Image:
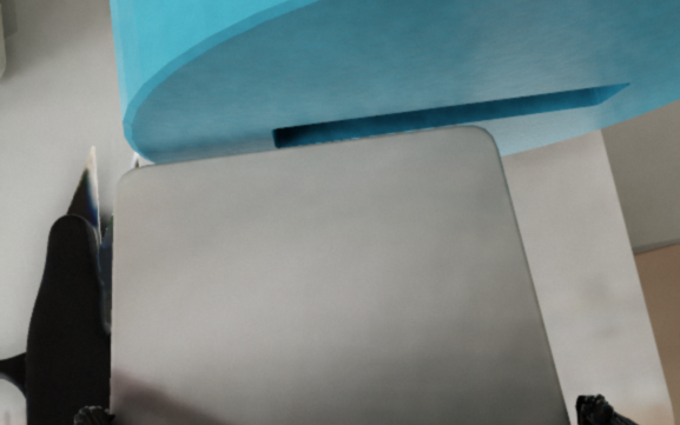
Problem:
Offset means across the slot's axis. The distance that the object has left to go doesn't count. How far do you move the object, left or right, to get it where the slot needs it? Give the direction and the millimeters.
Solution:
28.9 mm right

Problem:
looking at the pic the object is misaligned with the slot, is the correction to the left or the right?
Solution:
to the right

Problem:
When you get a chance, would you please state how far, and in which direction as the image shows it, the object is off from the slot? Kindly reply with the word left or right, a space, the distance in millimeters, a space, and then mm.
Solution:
left 28.9 mm

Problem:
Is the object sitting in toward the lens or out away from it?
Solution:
in

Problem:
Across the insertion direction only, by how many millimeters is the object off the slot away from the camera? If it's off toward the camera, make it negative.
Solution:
-3.4 mm

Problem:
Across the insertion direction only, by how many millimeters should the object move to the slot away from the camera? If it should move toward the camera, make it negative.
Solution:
+3.4 mm

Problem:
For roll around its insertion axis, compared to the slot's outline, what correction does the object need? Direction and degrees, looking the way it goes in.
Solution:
Clockwise 3°

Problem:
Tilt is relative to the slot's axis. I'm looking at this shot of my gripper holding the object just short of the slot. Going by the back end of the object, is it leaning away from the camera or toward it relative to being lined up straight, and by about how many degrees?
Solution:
Toward the camera, 14°

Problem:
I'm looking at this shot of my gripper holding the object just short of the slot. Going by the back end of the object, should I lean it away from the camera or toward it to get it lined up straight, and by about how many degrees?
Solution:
Away from the camera, 14°
